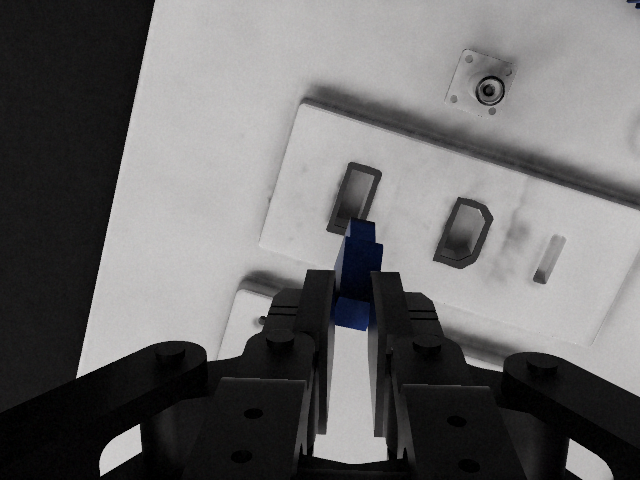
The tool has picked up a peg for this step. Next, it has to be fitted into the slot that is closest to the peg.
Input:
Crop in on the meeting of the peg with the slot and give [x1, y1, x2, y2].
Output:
[250, 130, 460, 340]
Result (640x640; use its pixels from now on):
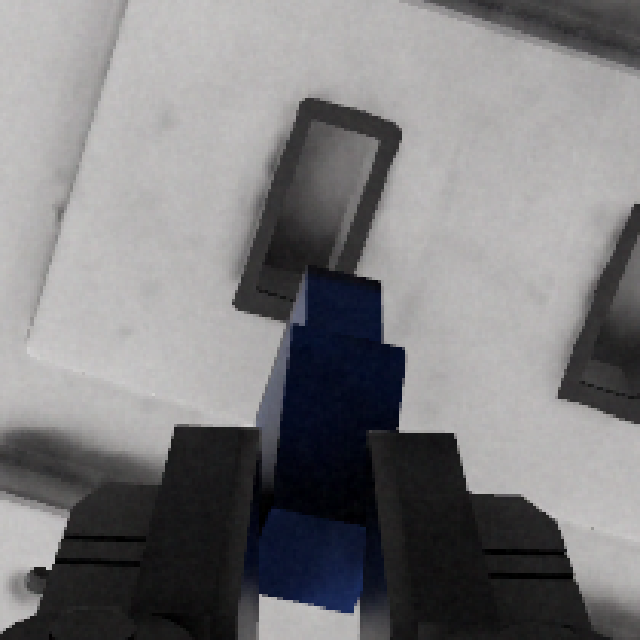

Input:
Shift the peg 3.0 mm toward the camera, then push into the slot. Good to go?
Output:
Not yet. Tilt the peg's tail end 19° toward the camera, pivoting on its leading end. Turn it 3° clockwise, as seen from its tail end. Then make that move, and guide it straight in.

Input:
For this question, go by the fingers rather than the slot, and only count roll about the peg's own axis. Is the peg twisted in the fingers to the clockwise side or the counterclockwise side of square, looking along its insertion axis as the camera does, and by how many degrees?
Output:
the clockwise side, 14 degrees

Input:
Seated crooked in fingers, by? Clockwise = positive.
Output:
+14°

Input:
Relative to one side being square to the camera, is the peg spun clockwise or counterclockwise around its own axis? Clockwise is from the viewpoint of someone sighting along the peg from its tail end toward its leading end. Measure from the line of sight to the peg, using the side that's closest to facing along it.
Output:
Clockwise

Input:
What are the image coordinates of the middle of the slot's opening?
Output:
(317, 216)

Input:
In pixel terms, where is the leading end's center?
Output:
(316, 352)

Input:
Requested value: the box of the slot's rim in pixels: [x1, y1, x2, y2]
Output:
[253, 117, 382, 311]

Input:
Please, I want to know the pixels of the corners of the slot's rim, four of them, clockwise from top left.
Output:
(311, 117), (382, 140), (322, 311), (253, 289)

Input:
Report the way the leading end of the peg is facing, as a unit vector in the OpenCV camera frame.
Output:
[0.05, -0.63, 0.78]

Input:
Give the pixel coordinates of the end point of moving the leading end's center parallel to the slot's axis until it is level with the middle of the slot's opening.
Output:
(315, 243)
